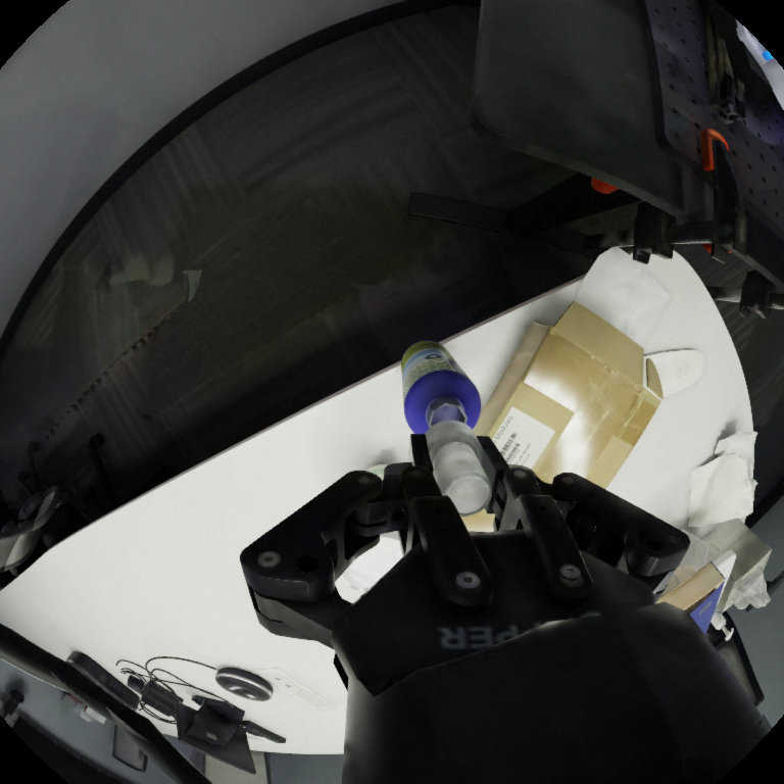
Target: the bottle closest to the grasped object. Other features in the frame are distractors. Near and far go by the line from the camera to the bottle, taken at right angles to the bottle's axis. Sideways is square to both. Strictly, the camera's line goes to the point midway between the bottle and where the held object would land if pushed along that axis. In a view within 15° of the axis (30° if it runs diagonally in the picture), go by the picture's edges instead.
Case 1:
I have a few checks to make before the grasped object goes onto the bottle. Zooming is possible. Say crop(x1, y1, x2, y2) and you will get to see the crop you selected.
crop(350, 370, 500, 520)
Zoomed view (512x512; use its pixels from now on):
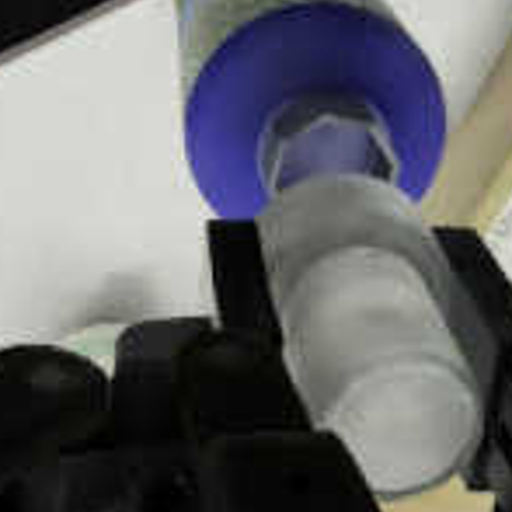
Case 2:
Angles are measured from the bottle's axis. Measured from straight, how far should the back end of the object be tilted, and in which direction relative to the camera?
2°, away from the camera
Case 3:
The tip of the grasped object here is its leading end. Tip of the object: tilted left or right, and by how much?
Left by 2°
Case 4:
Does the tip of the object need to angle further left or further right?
Further right
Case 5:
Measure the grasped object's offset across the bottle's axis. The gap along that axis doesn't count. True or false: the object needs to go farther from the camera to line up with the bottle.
True
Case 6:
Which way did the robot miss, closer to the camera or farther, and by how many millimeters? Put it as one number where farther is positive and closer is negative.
-2.4 mm
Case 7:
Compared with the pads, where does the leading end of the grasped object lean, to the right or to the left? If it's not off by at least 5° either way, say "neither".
neither
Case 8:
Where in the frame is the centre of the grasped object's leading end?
[336, 266]
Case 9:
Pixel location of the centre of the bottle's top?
[334, 178]
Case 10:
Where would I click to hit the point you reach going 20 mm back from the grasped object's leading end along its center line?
[362, 328]
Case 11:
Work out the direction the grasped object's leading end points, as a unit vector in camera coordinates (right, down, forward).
[-0.01, -0.25, 0.97]
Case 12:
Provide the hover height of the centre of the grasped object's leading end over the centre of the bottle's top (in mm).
35.3 mm
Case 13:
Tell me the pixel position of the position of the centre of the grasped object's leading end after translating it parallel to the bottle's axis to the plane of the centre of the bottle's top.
[306, 175]
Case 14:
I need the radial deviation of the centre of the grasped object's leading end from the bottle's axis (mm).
5.0 mm
